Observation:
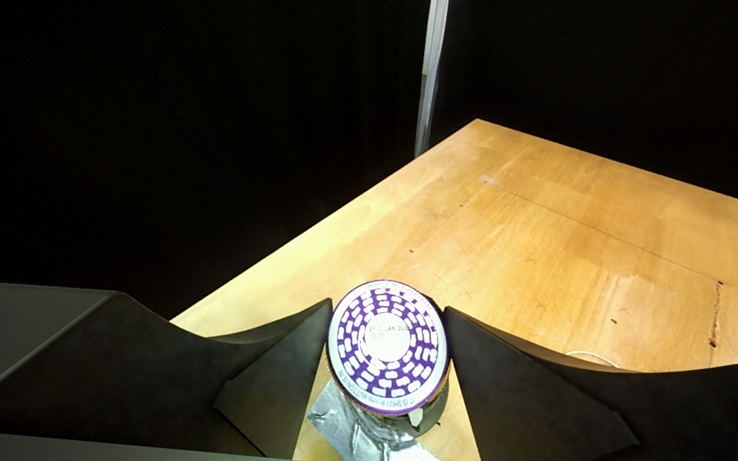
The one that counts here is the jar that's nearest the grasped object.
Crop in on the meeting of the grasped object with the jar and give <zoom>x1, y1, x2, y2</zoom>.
<zoom>250, 170, 530, 450</zoom>
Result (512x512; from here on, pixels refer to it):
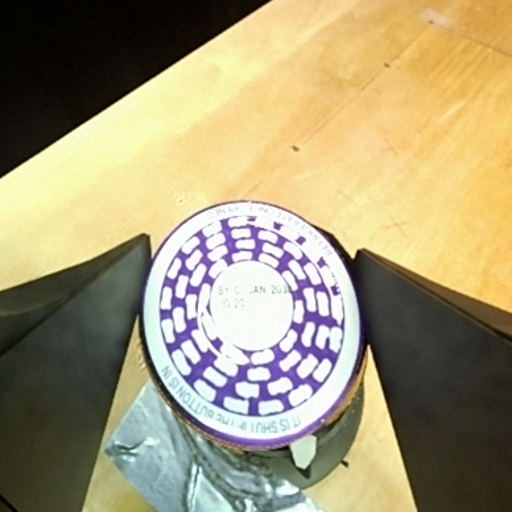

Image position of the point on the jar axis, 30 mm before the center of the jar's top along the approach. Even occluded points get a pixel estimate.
[285, 264]

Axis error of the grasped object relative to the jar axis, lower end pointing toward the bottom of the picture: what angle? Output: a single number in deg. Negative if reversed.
-2

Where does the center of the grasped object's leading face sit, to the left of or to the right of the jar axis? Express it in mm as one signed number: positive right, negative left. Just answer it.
-10

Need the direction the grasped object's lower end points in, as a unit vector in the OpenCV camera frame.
[-0.06, 0.61, 0.79]

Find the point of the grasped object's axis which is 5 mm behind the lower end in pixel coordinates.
[250, 304]

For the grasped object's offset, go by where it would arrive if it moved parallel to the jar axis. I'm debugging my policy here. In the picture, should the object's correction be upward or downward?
Upward

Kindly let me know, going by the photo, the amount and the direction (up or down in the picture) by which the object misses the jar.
Down, 5 mm

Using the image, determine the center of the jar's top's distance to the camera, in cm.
14.9 cm

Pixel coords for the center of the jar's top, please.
[278, 297]

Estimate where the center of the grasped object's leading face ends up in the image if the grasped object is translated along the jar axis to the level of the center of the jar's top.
[248, 314]

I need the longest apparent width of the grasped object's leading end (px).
245 px

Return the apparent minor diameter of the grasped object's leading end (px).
218 px

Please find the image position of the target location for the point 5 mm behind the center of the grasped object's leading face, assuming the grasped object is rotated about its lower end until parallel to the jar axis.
[248, 304]

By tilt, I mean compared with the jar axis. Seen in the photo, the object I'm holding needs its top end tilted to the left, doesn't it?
Yes

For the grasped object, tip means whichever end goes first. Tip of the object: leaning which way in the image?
Left

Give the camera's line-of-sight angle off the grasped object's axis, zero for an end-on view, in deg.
14 deg
